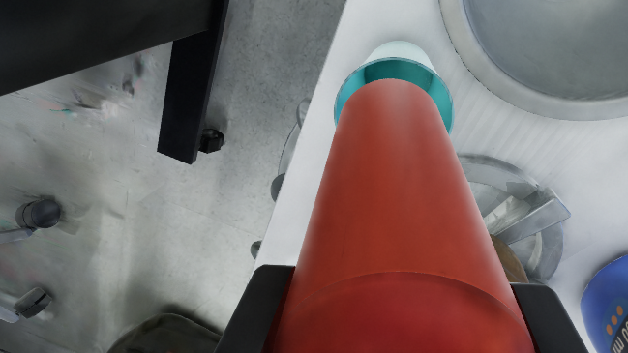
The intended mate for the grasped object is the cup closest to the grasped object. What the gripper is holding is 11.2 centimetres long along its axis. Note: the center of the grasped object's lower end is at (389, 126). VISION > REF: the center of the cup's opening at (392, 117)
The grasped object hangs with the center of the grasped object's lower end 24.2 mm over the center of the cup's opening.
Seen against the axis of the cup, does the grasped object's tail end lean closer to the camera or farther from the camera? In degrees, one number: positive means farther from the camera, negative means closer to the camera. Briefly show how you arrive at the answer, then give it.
Leading end at (389, 126)
50 mm back along its center line: (393, 217)
If it were straight, that would be at (377, 214)
The difference has a component of 0.8 px farther from the camera
At about 3.77 px/mm, that's 0.8 / 3.77 = 0.2 mm
Its tail end leans asin(0.2 / 50) = 0° that way
Final answer: 0
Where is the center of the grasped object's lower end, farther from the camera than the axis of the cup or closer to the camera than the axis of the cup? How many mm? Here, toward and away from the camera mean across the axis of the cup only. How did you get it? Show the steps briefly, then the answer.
Leading end at (389, 126), cup at (392, 117)
Gap along the axis ≈ 24.2 mm
Pushed straight in, it lands at (392, 103)
Its miss has a component of 14.4 px closer to the camera
Scale that way ≈ 2.35 px/mm
Offset = 14.4 / 2.35 = 6.1 mm
Final answer: 6.1 mm closer
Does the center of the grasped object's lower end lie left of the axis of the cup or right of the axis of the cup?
Left
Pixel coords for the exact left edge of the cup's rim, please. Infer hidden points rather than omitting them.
(335, 110)
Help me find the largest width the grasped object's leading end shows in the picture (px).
101
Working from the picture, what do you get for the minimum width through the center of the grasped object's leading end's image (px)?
92
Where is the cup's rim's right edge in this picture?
(451, 125)
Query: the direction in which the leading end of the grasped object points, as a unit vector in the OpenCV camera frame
[0.06, -0.44, 0.90]
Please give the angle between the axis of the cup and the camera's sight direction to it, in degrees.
21
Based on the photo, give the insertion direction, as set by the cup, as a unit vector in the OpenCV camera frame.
[0.13, -0.43, 0.90]
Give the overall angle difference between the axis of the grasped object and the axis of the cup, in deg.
4
